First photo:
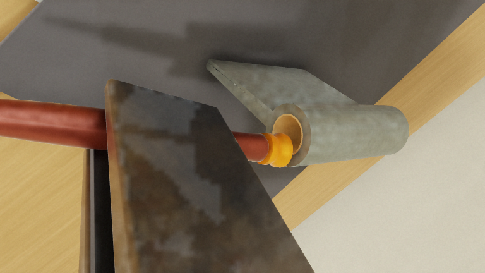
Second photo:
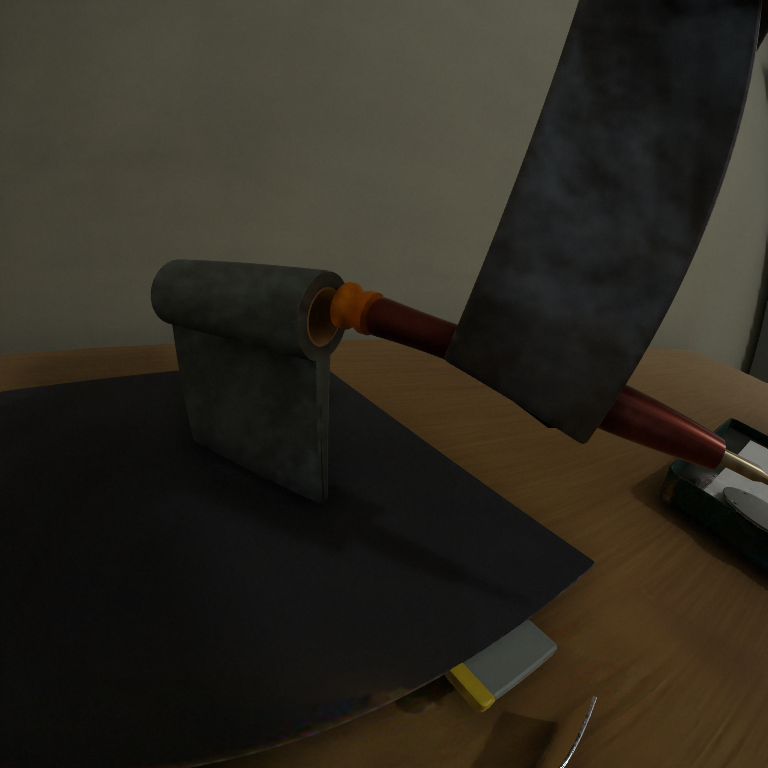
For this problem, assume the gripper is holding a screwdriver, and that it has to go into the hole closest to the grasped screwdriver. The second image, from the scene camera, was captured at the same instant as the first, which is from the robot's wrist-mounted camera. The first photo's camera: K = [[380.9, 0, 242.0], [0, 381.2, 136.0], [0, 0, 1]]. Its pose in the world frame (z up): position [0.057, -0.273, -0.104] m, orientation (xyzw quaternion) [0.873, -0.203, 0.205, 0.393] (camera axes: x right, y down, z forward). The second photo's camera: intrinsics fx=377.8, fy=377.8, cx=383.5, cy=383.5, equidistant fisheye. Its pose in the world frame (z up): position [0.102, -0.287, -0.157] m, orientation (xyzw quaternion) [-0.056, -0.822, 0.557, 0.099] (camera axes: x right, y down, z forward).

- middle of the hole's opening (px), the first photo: (286, 135)
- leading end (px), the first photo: (282, 150)
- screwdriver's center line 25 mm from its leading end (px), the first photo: (221, 143)
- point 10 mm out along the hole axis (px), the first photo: (265, 136)
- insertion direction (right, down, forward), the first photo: [0.78, -0.04, 0.63]
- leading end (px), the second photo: (343, 304)
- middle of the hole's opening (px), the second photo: (325, 316)
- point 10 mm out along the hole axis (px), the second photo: (361, 323)
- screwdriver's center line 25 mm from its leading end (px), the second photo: (435, 336)
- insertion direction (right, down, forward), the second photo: [-0.90, -0.24, 0.37]
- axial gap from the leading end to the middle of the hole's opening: 2.3 mm
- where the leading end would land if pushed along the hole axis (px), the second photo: (336, 302)
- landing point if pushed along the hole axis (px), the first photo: (286, 150)
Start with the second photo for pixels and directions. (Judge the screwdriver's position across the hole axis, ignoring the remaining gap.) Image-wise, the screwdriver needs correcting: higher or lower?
Lower
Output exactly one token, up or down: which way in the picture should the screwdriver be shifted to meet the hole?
down
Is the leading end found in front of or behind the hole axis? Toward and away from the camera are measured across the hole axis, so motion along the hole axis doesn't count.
behind
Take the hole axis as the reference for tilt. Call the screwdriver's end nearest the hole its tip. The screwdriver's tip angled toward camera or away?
away
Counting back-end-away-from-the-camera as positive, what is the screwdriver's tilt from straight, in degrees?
-4 degrees
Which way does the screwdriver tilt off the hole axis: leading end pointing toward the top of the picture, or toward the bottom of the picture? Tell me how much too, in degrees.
up, 7°
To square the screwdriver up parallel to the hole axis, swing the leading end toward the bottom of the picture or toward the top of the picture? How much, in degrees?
down, 7°
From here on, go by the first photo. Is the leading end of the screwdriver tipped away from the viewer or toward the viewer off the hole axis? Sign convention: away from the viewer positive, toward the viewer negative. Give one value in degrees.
-1
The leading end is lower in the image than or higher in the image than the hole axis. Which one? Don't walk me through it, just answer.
lower
